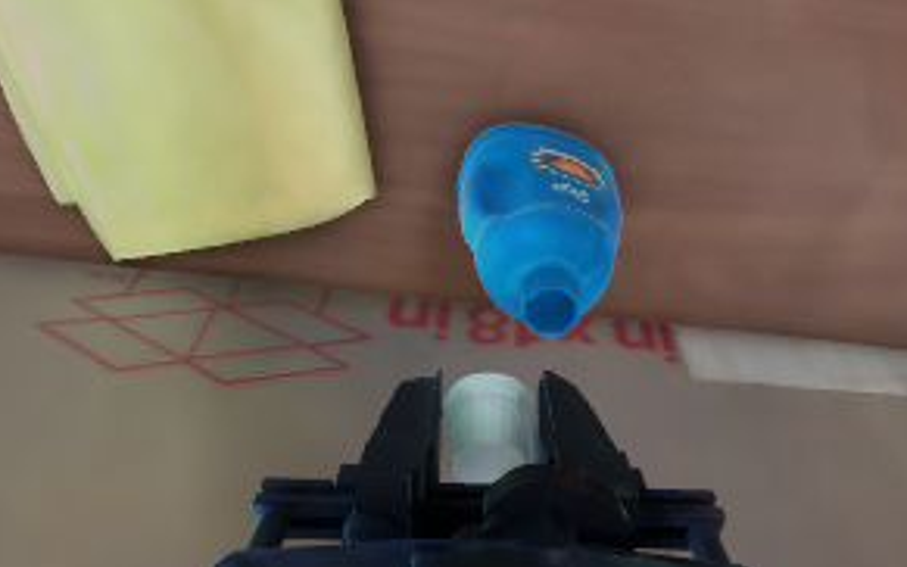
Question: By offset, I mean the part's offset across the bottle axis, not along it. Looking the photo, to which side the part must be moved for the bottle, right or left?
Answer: Right

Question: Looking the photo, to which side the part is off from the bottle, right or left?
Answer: Left

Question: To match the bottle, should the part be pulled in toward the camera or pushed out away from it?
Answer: Pulled in
